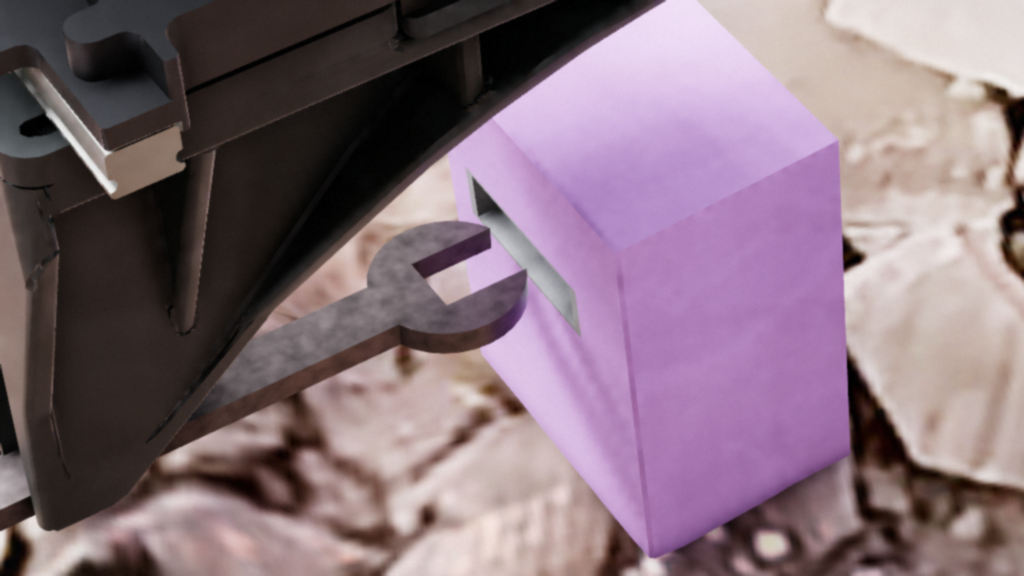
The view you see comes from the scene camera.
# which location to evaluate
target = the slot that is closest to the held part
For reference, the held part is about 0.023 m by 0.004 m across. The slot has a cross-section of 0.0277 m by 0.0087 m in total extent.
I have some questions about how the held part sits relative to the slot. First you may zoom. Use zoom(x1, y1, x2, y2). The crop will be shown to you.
zoom(120, 56, 640, 576)
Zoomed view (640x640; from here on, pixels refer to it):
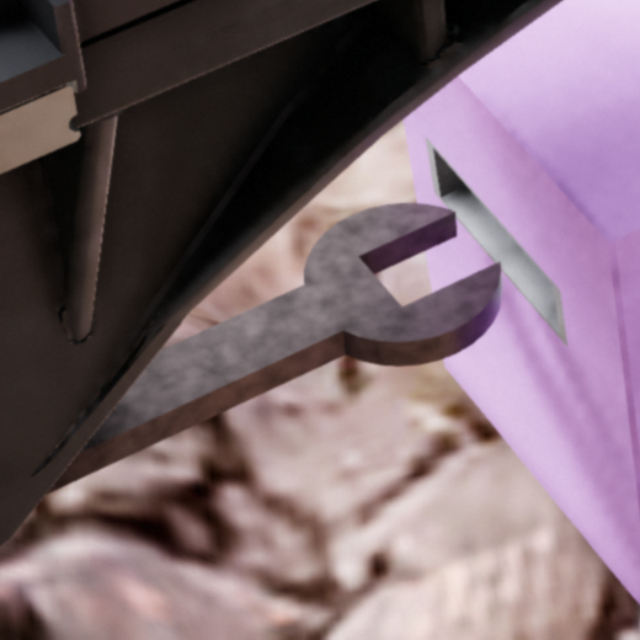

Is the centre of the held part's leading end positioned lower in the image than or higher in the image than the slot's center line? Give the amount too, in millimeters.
0 mm

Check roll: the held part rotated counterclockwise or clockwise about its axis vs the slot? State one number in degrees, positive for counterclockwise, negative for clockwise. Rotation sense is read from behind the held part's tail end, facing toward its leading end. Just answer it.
-0.1

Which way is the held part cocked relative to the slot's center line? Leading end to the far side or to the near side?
Far side

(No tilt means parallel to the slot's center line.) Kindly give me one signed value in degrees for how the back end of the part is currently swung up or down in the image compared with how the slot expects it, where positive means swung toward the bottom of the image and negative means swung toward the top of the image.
-1.8°

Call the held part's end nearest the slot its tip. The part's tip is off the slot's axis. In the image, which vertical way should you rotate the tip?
Up
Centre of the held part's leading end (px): [478, 248]
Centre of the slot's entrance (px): [495, 240]
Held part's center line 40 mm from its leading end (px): [179, 386]
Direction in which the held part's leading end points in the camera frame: [0.85, -0.40, 0.35]
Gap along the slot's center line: 2 mm
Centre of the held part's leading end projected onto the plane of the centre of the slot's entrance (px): [495, 239]
